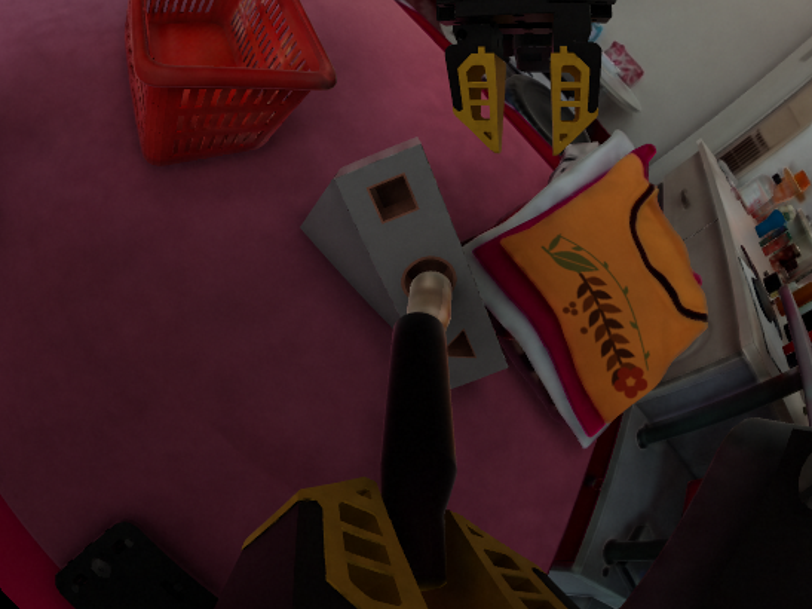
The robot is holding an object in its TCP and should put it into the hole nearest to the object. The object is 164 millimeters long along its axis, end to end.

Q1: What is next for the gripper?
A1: Swing the object's rear end 5° right, pivoting on its leading end. Then slide it straight in.
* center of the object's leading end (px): [430, 288]
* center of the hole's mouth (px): [429, 281]
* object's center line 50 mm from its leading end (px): [431, 338]
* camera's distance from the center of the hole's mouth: 23.8 cm
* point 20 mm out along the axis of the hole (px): [432, 297]
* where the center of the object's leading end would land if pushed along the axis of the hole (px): [429, 281]
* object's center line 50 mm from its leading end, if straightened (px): [441, 338]
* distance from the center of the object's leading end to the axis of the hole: 0 mm
